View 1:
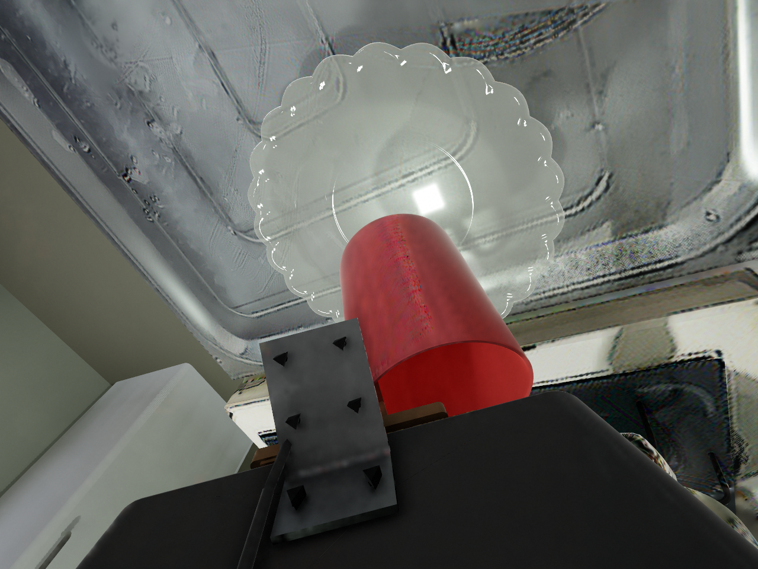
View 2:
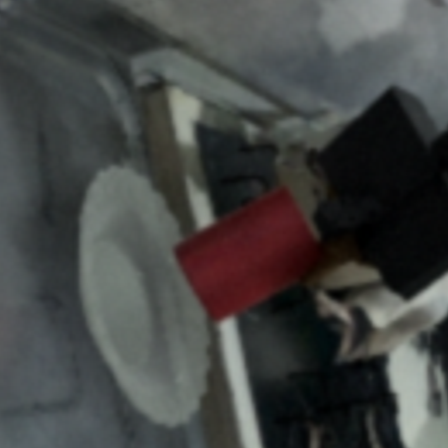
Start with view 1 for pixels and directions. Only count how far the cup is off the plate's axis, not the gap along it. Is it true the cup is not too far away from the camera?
No
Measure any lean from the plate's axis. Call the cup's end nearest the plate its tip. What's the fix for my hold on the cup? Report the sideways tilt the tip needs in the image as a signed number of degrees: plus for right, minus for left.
22°
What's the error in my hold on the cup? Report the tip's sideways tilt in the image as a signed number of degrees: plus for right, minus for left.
-22°
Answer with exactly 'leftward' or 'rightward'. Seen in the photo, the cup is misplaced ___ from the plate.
rightward
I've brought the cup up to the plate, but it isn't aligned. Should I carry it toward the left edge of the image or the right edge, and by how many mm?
The left edge, 10 mm
